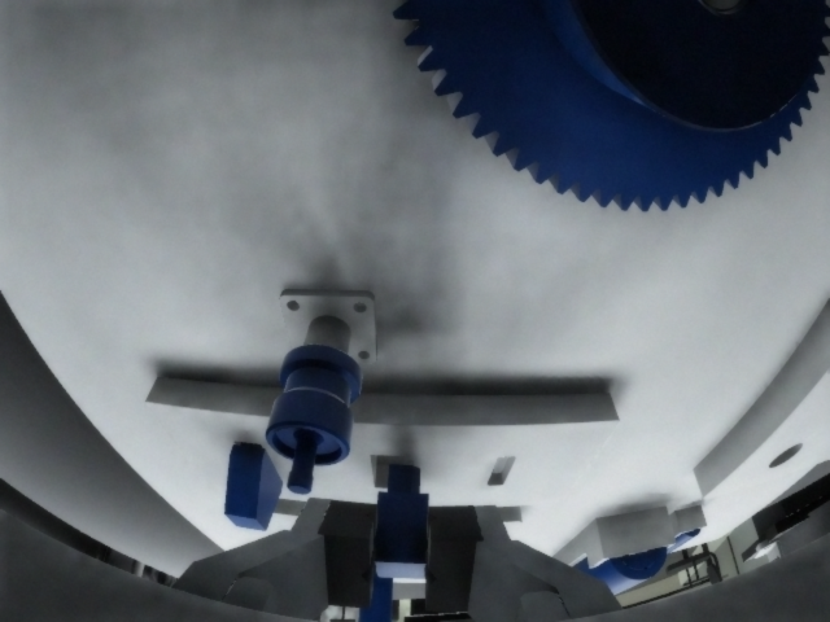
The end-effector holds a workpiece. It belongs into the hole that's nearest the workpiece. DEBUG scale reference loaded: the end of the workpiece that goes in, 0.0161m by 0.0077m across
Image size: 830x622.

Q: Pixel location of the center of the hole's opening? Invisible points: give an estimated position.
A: (392, 473)

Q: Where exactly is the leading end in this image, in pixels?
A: (404, 477)

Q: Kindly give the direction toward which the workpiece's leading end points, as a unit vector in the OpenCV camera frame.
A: [0.03, -0.67, 0.74]

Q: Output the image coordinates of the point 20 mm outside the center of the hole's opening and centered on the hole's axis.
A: (389, 545)

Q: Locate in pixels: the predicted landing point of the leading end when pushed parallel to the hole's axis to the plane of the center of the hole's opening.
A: (405, 474)

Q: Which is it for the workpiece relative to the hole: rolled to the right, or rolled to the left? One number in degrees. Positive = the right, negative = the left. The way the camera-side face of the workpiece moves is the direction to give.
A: 0

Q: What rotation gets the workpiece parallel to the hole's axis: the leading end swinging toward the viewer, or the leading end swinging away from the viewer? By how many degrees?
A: 2 degrees away

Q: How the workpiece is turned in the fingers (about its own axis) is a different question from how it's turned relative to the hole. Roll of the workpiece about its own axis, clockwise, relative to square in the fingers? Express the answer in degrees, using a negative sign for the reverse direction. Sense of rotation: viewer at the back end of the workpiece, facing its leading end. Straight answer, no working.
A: 0

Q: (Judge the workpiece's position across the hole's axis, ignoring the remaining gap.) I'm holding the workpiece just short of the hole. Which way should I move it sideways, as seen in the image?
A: Left.

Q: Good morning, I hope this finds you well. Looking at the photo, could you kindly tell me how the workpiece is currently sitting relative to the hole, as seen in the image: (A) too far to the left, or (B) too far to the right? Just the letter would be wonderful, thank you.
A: B
